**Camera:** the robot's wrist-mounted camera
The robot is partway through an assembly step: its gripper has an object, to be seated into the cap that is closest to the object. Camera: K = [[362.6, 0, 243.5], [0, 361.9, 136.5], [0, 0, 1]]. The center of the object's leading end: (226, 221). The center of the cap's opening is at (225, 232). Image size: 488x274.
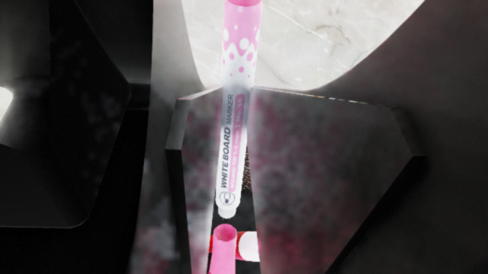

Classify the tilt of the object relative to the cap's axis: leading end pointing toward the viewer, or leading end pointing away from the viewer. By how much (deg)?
9° away

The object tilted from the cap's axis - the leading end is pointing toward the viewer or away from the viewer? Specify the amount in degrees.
9° away
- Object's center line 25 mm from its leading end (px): (228, 185)
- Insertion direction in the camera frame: [-0.08, 0.83, 0.56]
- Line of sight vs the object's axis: 34°
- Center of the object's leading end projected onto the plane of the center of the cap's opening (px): (225, 232)
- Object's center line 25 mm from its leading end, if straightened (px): (229, 178)
